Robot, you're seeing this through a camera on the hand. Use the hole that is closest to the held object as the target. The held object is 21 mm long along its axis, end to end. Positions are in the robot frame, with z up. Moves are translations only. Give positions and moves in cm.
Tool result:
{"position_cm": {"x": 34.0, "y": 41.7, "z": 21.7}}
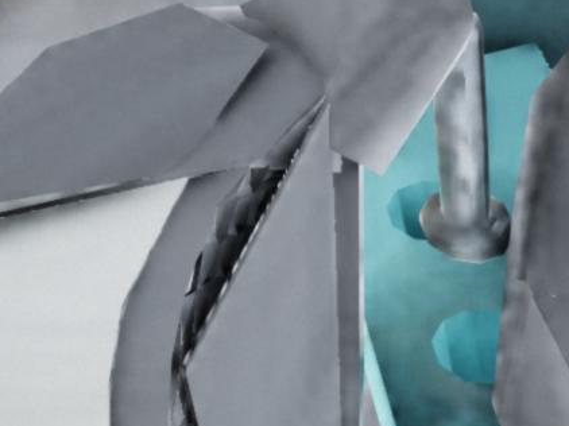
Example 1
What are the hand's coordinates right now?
{"x": 34.0, "y": 41.7, "z": 21.7}
